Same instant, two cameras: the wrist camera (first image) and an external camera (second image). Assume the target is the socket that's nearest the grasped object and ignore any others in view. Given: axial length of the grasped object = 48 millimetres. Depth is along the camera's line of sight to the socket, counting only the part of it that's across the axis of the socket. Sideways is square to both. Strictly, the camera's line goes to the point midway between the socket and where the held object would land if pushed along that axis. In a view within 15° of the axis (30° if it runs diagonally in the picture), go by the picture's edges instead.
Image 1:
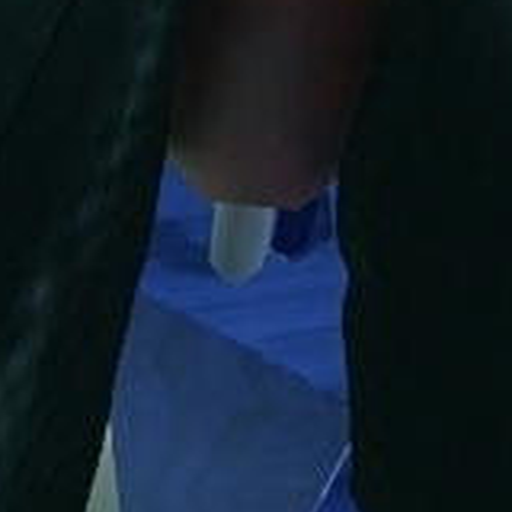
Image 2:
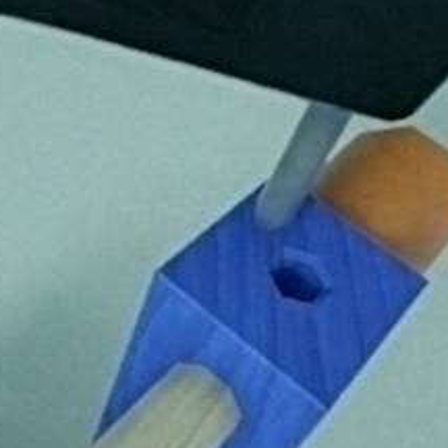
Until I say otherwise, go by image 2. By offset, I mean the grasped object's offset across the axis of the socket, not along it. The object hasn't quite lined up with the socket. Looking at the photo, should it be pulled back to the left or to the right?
It should be pulled back to the right.

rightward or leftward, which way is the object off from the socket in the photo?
leftward

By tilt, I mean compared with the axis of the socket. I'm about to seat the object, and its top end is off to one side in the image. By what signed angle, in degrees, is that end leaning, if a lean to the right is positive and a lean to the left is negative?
2°

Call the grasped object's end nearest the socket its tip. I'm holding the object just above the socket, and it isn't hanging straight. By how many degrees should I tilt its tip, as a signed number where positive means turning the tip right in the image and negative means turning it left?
2°

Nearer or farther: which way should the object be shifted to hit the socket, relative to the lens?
Nearer

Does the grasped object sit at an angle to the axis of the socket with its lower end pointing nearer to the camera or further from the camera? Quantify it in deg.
0°

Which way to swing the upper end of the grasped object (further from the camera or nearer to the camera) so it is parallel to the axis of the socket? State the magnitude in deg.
0°

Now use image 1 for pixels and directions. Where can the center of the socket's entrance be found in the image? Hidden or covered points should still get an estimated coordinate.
[288, 215]

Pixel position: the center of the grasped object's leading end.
[234, 269]

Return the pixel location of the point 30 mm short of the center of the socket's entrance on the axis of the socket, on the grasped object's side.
[333, 13]

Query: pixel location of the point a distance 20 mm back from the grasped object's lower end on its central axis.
[253, 145]

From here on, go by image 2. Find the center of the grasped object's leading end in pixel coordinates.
[264, 227]

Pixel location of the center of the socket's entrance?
[300, 276]

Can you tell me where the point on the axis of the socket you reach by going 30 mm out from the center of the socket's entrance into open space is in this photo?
[439, 45]

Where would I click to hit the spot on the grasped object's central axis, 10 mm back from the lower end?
[300, 163]

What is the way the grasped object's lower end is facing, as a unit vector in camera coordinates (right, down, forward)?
[-0.26, 0.61, 0.75]

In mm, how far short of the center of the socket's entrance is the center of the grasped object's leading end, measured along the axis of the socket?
1 mm

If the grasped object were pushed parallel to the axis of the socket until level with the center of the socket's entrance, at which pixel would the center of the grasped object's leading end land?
[261, 233]

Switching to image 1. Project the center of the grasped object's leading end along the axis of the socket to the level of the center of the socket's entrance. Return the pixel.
[233, 274]

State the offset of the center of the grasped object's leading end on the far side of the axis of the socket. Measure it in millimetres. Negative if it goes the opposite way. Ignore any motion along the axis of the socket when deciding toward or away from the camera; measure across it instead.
-6
